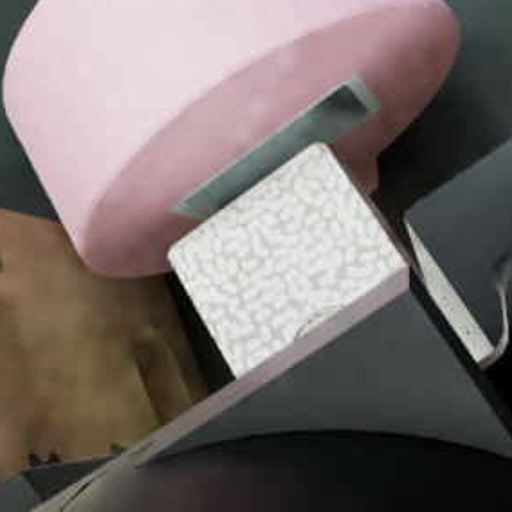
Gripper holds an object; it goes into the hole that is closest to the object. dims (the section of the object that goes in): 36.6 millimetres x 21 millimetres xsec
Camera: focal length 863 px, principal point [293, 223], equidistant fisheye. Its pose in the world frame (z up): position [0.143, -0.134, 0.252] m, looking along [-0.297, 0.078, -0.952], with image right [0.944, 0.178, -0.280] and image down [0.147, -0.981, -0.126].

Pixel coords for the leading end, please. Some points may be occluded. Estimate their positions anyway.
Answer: [260, 207]
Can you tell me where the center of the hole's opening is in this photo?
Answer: [280, 155]
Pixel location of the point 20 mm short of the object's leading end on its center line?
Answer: [312, 291]
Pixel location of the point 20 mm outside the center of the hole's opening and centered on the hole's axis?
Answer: [336, 240]
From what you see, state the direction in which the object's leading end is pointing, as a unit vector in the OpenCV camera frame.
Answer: [-0.50, -0.79, 0.35]
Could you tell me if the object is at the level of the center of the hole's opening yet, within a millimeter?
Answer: no
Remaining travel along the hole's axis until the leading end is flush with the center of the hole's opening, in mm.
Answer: 5.4 mm
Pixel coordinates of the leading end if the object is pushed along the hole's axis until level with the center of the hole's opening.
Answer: [246, 184]
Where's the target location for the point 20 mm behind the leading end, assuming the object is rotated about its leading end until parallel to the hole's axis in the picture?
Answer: [314, 292]
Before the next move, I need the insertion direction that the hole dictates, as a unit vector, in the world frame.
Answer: [-0.69, 0.72, 0.00]
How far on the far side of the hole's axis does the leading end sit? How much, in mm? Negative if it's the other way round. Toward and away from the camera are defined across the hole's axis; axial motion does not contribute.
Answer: 3.6
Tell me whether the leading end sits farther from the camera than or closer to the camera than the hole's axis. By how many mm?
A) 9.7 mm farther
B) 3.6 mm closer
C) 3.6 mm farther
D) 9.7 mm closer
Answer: C
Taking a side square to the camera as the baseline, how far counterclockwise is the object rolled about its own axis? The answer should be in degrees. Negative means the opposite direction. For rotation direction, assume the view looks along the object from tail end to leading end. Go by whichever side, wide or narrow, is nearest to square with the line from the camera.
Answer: 10
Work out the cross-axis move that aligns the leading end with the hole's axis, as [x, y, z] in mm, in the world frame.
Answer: [6.6, 6.3, 2.2]
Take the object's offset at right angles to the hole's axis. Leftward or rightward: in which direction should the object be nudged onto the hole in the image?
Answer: Rightward
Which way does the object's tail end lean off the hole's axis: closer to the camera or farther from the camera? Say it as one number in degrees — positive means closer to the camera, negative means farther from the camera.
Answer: 5
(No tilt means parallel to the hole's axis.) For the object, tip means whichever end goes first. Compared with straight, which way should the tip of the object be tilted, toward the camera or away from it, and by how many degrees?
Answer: Toward the camera, 5°
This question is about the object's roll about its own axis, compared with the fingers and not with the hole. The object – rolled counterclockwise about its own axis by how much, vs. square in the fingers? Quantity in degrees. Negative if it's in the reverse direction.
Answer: -1
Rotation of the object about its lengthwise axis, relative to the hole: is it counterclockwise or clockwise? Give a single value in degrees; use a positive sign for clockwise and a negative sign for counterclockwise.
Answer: 1
